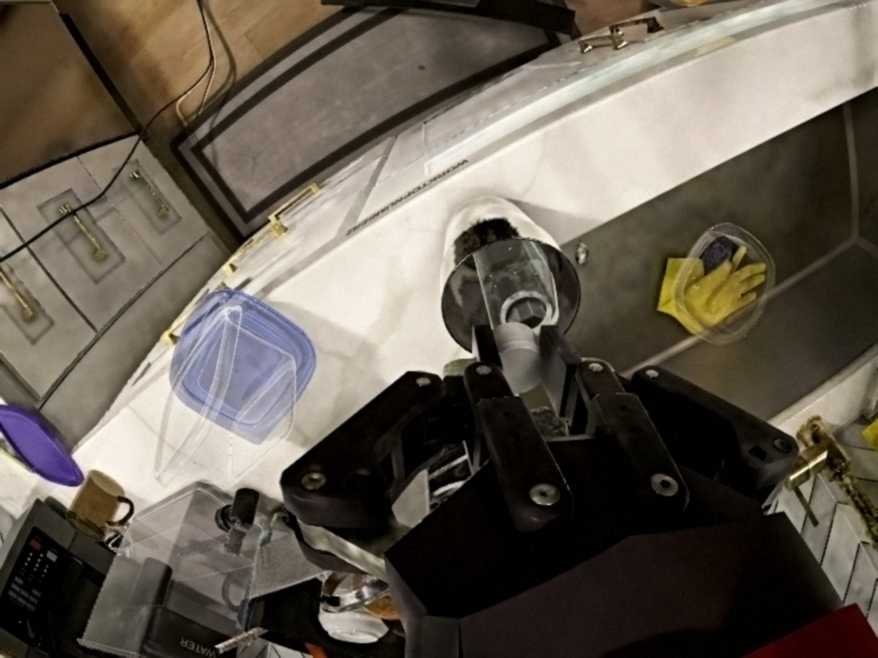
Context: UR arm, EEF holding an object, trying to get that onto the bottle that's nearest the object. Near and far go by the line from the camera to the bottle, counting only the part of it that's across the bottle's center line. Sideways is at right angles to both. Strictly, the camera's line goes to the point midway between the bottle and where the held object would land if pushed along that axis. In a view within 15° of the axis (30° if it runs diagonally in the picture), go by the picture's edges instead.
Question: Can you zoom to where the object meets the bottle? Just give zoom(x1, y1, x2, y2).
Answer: zoom(420, 260, 590, 430)
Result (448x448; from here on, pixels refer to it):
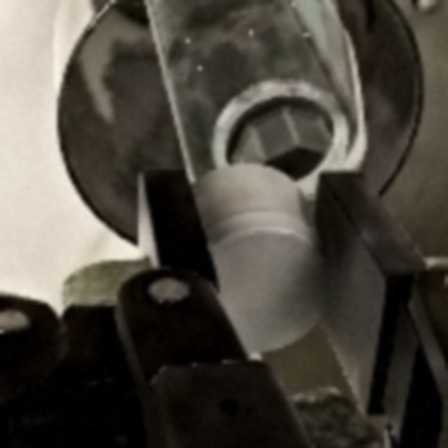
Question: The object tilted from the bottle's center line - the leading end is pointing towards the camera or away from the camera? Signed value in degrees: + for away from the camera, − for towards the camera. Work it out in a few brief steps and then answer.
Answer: Leading end at (238, 223)
10 mm back along its center line: (248, 260)
If it were straight, that would be at (249, 262)
The difference has a component of 1.4 px towards the camera
At about 5.06 px/mm, that's 1.4 / 5.06 = 0.3 mm
Its rear end leans asin(0.3 / 10) = 2° that way, so its leading end points away from the camera
Final answer: 2
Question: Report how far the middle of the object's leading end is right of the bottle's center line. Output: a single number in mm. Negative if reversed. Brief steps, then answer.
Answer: Leading end at (238, 223), bottle at (297, 186)
Gap along the axis ≈ 5.8 mm
Pushed straight on, it lands at (232, 203)
Its miss has a component of 66.8 px left
Scale that way ≈ 6.03 px/mm
Offset = 66.8 / 6.03 = 11.1 mm
Final answer: -11.1
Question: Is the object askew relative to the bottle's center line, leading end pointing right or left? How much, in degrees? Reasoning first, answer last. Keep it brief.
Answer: Leading end at (238, 223)
10 mm back along its center line: (248, 260)
If it were straight, that would be at (249, 262)
The difference has a component of 0.4 px left
At about 6.49 px/mm, that's 0.4 / 6.49 = 0.1 mm
Its rear end leans asin(0.1 / 10) = 1° that way, so its leading end points right
Final answer: 1 degree right
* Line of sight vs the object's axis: 36 degrees
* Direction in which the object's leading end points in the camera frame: [-0.01, -0.53, 0.85]
